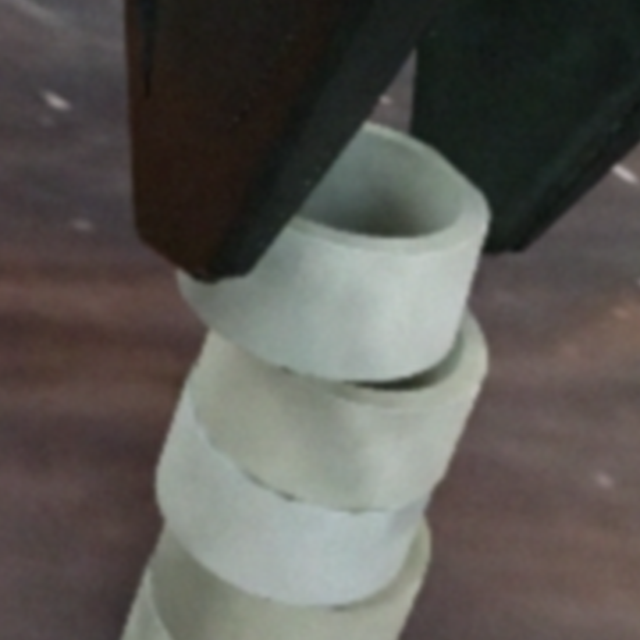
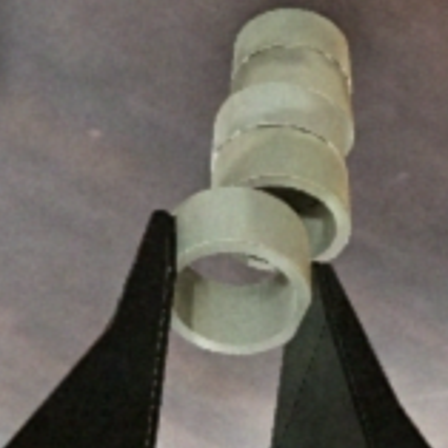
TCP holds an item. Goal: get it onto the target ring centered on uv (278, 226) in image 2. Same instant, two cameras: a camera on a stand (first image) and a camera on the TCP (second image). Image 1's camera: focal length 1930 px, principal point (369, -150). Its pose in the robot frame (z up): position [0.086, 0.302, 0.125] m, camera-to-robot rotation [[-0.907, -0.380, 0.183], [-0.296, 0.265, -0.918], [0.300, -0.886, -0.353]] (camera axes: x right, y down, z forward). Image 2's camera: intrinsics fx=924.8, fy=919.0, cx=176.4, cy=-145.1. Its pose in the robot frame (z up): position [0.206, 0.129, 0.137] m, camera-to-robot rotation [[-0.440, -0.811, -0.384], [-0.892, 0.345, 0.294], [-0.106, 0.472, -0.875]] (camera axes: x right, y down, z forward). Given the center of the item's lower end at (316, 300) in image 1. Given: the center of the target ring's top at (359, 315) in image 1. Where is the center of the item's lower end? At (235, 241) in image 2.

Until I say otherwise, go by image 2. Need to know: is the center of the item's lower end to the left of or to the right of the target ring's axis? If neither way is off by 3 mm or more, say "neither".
Left
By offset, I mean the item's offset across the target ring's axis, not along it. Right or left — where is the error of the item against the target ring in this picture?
Left
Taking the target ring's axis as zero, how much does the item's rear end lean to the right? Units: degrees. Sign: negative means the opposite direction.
1
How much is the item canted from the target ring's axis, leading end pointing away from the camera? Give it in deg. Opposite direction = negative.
6
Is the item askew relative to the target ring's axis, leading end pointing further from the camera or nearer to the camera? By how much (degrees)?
6° further
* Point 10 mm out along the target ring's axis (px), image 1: (398, 208)
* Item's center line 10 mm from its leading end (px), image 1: (348, 180)
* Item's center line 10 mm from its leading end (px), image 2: (233, 297)
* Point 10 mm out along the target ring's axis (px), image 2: (278, 285)
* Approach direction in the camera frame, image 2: [0.11, -0.47, 0.88]
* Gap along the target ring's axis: 3.4 mm
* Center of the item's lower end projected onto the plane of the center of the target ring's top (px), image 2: (236, 223)
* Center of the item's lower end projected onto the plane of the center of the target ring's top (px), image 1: (303, 336)
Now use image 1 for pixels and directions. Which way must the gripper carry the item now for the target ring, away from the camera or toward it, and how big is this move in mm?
Away from the camera, 5.3 mm.
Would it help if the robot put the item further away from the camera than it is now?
Yes
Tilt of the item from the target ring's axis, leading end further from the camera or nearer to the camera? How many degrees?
4° nearer
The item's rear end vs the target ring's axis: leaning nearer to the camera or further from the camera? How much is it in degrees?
4° further
